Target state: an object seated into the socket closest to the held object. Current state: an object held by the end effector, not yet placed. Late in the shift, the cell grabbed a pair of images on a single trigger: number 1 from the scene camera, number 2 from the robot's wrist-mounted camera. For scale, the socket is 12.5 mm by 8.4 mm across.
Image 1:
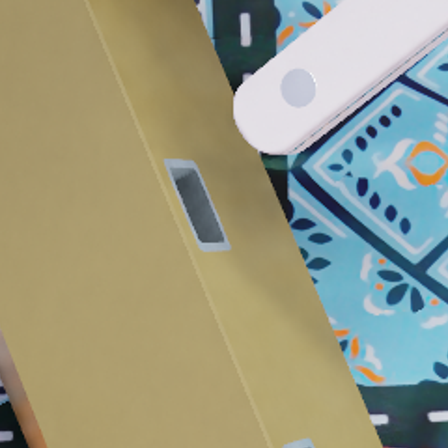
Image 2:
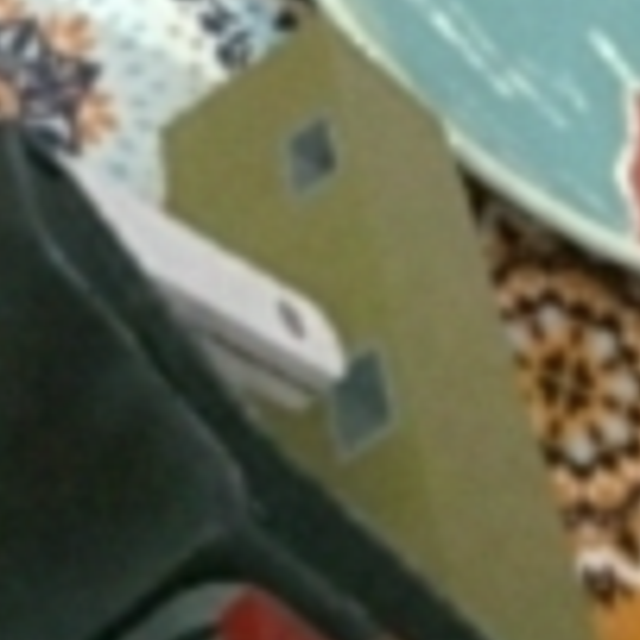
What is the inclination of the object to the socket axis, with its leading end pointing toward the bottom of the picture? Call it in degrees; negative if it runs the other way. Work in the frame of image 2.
-5
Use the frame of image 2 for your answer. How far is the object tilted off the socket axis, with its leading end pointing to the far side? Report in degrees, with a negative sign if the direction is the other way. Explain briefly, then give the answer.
Leading end at (319, 366)
30 mm back along its center line: (175, 283)
If it were straight, that would be at (169, 251)
The difference has a component of 20.8 px to the near side
At about 4.92 px/mm, that's 20.8 / 4.92 = 4.2 mm
Its rear end leans asin(4.2 / 30) = 8° that way, so its leading end points to the far side
Final answer: 8
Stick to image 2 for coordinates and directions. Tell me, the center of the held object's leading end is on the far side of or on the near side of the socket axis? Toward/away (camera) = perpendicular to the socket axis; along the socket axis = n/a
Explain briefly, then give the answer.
Image 2: leading end at (319, 366), socket at (359, 398)
Image 1: leading end at (251, 134), socket at (197, 205)
Let g be the gap along the axis, d the offset away from image 2's camera, and s the offset downward in image 2
s ≈ -0.2 mm
In image 2 it looks 6.4 mm out along the axis: 0.73 g + 0.68 d = 6.4
In image 1 it looks -5.3 mm across the axis (down is positive): 0.95 d - 0.33 s = -5.3
Solving: g = 14.0 mm, d = -5.6 mm
Final answer: Near side
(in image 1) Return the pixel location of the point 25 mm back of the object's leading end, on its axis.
(382, 30)
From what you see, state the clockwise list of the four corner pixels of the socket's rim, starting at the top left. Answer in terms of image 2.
(328, 376), (376, 345), (392, 421), (342, 453)
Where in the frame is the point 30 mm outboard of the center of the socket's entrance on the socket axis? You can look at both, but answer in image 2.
(218, 291)
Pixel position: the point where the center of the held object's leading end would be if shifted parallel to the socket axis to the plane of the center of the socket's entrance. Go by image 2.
(384, 415)
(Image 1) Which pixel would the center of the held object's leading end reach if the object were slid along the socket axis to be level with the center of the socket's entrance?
(175, 176)
